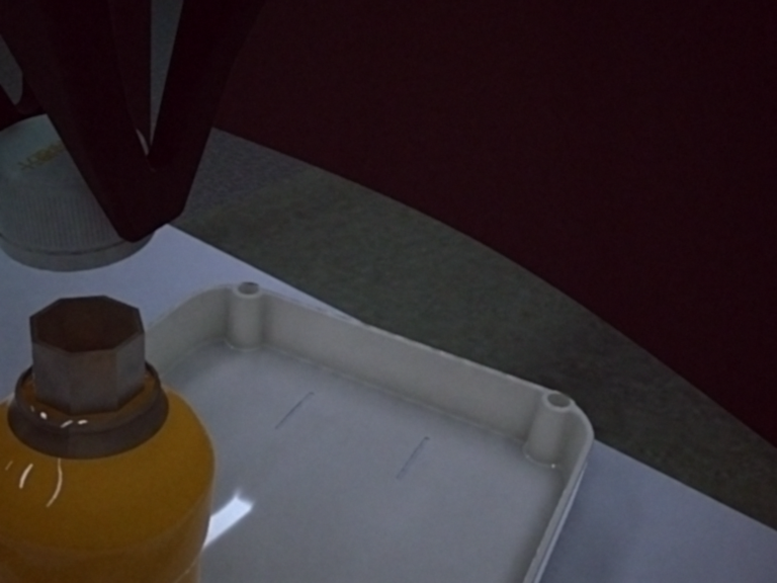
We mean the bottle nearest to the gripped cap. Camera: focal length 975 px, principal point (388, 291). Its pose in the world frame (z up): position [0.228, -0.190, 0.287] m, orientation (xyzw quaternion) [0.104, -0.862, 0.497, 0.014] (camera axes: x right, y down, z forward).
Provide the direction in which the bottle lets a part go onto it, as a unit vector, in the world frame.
[0.00, 0.00, -1.00]
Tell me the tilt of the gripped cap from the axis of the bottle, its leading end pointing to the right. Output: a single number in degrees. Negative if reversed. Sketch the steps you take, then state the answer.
Leading end at (79, 228)
10 mm back along its center line: (72, 185)
If it were straight, that would be at (77, 183)
The difference has a component of 5.1 px to the left
At about 5.32 px/mm, that's 5.1 / 5.32 = 1.0 mm
Its top leans asin(1.0 / 10) = 6° that way, so its leading end points to the right
So: 6
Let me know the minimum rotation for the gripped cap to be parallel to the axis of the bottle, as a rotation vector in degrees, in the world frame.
[6, -3, 0]
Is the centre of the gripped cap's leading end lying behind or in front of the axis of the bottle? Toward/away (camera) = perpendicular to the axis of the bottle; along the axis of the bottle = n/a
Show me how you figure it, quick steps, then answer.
Leading end at (79, 228), bottle at (87, 324)
Gap along the axis ≈ 28.1 mm
Pushed straight on, it lands at (83, 343)
Its miss has a component of 18.5 px toward the viewer
Scale that way ≈ 2.52 px/mm
Offset = 18.5 / 2.52 = 7.3 mm
So: in front
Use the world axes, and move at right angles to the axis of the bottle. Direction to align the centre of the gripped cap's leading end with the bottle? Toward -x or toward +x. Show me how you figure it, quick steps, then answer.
Move to the right ≈ 0.9 mm, along [-0.90, -0.43, 0.00]
Move away from the viewer ≈ 7.3 mm, along [0.43, -0.90, 0.00]
x: 0.9 × -0.9 + 7.3 × 0.43 = 2.3 mm
So: +x
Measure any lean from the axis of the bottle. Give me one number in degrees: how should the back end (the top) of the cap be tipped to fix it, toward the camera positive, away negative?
-4°
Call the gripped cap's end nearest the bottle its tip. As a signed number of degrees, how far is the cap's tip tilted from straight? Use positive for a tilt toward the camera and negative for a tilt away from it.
-4°
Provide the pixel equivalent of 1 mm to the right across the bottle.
4.7
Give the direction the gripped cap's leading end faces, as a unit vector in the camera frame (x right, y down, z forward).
[-0.06, 0.80, 0.59]
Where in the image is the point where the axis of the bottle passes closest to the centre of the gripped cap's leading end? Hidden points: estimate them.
(83, 212)
